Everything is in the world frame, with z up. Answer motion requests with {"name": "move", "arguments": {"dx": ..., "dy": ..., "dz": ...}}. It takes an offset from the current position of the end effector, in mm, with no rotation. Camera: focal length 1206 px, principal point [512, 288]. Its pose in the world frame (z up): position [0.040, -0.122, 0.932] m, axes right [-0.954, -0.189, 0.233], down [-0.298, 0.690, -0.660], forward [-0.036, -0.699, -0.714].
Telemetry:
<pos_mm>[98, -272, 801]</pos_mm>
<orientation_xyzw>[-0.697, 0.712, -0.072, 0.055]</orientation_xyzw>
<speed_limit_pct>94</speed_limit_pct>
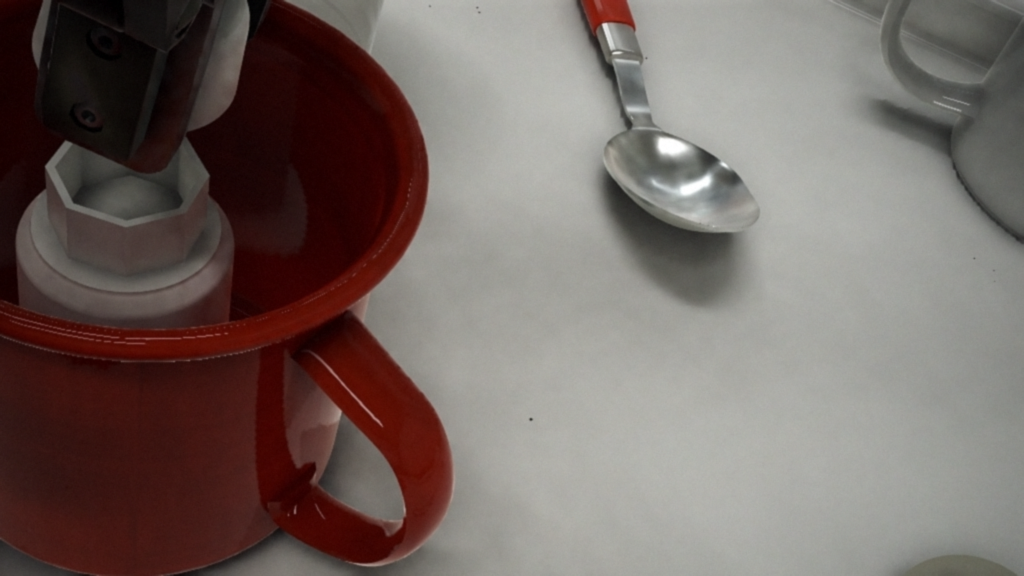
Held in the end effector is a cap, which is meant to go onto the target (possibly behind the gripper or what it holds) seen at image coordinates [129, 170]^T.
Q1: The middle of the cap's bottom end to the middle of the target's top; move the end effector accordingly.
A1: {"name": "move", "arguments": {"dx": -1, "dy": 6, "dz": -19}}
